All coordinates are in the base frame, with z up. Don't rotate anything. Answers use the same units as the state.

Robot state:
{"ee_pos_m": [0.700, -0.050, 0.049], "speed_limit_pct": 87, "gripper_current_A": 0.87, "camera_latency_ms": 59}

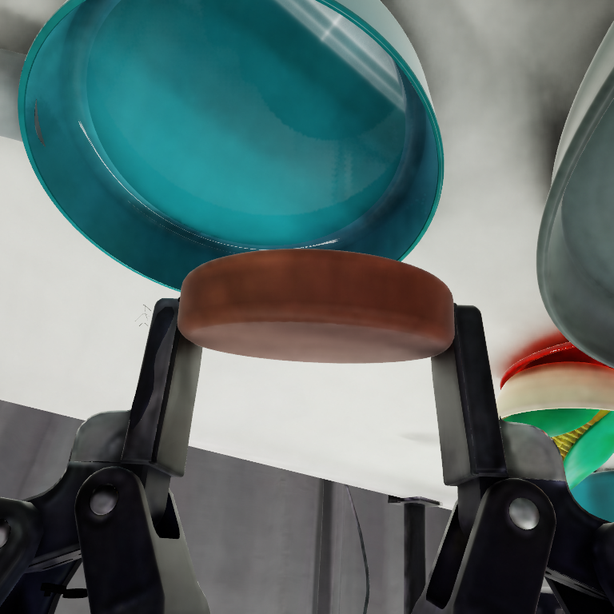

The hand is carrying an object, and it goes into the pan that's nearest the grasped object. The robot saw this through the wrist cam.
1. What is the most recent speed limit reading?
87%

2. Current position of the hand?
[0.700, -0.050, 0.049]

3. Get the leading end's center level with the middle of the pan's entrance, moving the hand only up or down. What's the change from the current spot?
[0.000, 0.000, -0.032]
